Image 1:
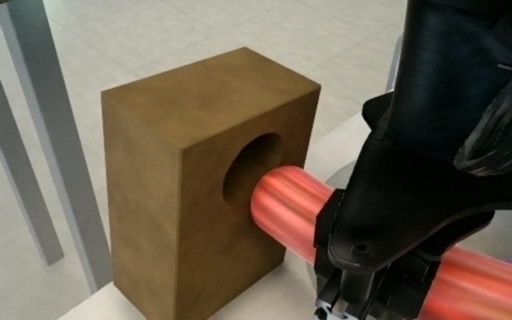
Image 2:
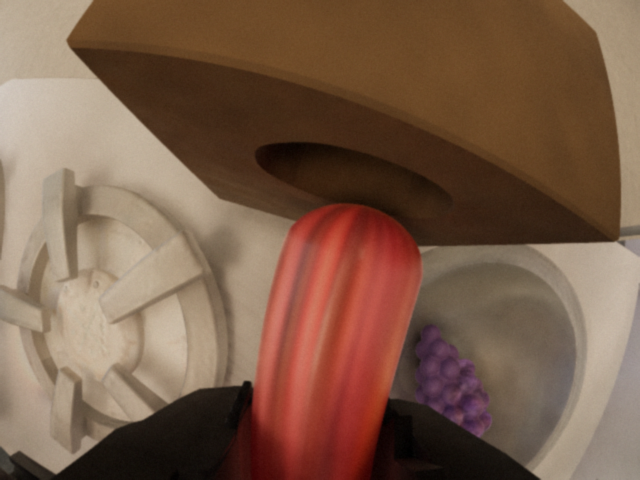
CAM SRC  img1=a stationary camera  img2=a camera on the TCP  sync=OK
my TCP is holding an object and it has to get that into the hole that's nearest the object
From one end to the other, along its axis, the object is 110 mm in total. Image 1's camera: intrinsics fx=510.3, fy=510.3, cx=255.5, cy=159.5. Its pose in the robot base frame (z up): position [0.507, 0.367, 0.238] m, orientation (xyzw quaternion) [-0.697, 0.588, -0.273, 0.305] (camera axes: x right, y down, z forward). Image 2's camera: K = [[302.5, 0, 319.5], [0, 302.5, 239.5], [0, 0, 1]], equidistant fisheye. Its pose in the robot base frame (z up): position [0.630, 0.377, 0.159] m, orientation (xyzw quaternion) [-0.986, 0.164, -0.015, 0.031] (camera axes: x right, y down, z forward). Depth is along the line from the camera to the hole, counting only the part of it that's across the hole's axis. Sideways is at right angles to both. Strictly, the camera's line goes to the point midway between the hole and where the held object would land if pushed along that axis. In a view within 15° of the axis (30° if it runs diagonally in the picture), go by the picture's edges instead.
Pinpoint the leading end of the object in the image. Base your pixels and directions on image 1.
[256, 190]
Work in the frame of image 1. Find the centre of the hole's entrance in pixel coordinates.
[253, 170]
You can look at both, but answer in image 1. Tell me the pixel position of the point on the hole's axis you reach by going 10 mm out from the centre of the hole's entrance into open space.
[274, 184]
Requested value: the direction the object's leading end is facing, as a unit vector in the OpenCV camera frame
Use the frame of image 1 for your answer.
[-0.86, -0.37, 0.36]
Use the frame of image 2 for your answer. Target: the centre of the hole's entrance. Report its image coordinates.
[352, 186]
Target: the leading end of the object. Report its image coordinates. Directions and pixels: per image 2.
[348, 204]
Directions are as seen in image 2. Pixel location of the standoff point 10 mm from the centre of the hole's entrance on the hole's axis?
[334, 249]
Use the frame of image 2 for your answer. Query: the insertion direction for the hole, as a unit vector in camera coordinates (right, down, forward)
[0.27, -0.96, 0.07]
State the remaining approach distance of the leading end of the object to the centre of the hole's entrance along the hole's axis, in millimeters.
0.8 mm
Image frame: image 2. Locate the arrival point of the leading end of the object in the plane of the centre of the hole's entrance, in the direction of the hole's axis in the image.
[349, 200]
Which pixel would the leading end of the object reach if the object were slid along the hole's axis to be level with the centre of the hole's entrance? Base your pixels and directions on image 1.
[255, 189]
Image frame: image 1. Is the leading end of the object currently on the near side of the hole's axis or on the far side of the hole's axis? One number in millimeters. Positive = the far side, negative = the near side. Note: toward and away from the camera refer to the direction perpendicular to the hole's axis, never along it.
8.6
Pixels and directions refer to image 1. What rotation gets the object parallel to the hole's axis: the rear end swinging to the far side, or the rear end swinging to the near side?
near side
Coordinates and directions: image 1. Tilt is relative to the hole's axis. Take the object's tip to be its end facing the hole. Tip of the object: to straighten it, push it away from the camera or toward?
Away
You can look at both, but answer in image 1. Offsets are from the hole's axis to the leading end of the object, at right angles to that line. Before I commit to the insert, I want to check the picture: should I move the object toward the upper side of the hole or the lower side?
Move it toward the upper side in the picture.
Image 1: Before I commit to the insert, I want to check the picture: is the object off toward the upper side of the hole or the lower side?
It's off toward the lower side in the picture.
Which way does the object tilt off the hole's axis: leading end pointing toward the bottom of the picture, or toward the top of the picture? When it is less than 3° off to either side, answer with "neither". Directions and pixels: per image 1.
down
